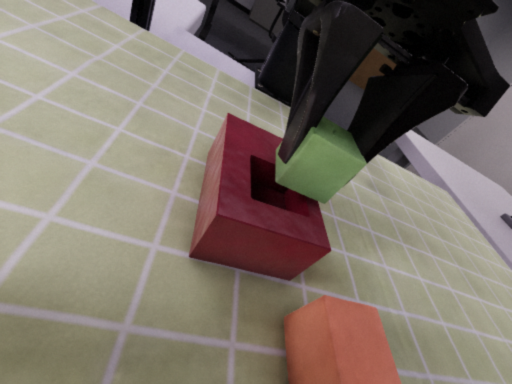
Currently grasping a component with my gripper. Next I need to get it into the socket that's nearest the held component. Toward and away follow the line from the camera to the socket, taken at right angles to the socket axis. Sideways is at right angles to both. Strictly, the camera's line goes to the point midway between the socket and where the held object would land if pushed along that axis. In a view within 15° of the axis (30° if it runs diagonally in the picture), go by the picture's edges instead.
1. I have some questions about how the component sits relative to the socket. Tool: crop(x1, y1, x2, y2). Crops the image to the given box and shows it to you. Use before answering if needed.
crop(240, 120, 380, 260)
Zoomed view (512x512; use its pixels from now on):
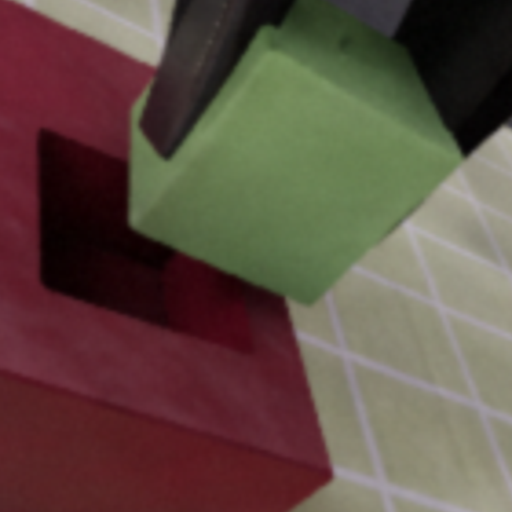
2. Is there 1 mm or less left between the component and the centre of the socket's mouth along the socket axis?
no
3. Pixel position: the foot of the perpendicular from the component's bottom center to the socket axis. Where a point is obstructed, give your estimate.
(159, 218)
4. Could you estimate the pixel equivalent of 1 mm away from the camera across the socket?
3.4
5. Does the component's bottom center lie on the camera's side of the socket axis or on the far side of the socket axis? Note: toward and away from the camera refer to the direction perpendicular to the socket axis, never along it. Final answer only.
far side
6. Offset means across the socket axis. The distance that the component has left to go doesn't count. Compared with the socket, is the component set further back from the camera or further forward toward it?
Further back
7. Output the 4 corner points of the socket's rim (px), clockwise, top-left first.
(37, 123), (222, 201), (260, 363), (39, 286)
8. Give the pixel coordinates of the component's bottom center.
(217, 204)
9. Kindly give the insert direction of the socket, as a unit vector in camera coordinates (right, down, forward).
[-0.48, 0.63, 0.61]
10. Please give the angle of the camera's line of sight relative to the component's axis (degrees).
61°
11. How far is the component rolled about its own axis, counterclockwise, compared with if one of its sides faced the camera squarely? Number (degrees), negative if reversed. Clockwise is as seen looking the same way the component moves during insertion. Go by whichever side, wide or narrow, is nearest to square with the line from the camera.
27
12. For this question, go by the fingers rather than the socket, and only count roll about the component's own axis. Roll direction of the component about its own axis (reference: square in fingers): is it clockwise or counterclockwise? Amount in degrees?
clockwise, 1°
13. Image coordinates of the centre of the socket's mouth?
(143, 238)
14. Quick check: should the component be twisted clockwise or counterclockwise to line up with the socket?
counterclockwise
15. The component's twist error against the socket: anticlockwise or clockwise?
The twist error is clockwise.
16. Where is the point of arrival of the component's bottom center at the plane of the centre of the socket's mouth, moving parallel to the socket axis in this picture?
(201, 222)
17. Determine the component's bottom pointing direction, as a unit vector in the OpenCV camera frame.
[-0.48, 0.63, 0.61]
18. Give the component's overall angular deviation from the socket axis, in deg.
0°
